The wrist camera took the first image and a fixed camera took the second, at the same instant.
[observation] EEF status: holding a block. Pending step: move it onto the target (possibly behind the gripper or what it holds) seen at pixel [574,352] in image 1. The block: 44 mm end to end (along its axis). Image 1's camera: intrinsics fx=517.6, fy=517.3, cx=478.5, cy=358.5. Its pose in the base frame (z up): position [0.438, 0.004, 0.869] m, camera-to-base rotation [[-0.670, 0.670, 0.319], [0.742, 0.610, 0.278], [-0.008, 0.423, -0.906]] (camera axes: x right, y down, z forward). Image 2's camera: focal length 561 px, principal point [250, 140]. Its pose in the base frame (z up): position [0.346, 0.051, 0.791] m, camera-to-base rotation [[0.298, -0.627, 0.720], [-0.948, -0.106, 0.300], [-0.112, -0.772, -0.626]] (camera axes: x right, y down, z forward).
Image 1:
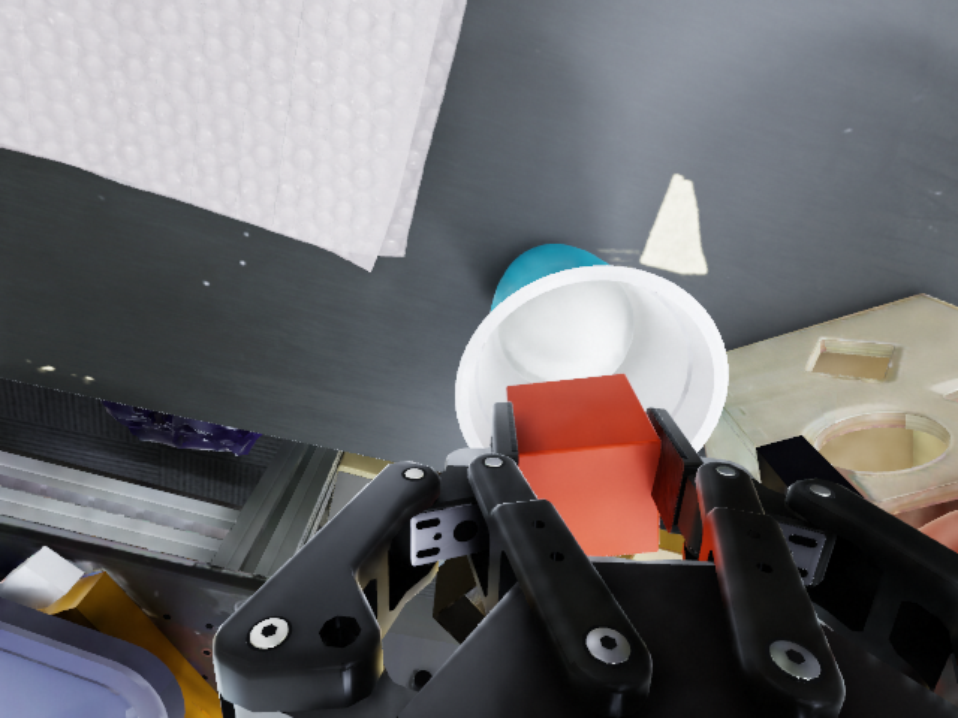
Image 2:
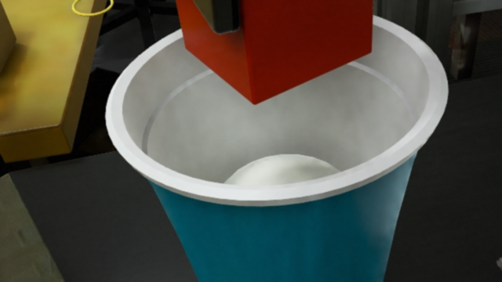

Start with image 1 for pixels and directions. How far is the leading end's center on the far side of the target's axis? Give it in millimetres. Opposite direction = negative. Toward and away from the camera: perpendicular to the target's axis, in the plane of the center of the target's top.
10.0
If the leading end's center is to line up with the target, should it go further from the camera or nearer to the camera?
Nearer
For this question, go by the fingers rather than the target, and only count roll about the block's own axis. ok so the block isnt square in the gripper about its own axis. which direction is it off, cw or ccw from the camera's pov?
ccw
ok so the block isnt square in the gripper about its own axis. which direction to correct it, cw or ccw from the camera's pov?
cw
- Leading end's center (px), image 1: [568, 428]
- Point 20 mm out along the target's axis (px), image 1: [582, 372]
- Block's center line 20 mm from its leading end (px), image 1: [576, 460]
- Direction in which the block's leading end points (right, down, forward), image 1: [0.02, -0.43, 0.90]
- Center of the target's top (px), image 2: [282, 178]
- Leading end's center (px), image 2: [275, 51]
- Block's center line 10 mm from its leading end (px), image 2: [272, 23]
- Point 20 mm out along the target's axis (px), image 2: [277, 133]
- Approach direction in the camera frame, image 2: [0.11, 0.77, 0.63]
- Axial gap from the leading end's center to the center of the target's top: 41.3 mm
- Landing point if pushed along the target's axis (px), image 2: [284, 148]
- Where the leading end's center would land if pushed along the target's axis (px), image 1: [555, 379]
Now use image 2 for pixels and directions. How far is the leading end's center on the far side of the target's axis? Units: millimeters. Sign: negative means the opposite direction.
15.5
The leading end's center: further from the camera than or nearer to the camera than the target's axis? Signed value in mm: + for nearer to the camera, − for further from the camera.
-15.5
